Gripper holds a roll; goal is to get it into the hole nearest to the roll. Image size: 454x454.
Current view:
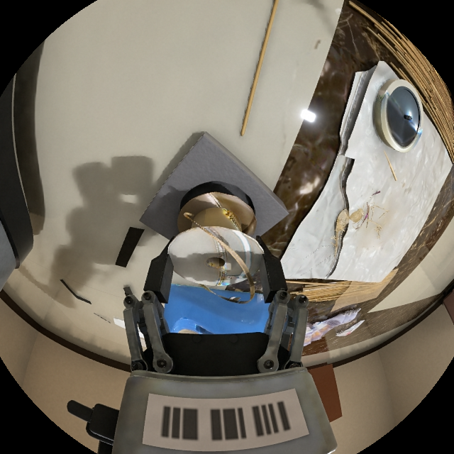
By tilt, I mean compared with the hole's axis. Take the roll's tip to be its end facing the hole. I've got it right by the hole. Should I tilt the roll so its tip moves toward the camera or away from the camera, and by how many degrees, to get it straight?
Tip away from the camera, 5°
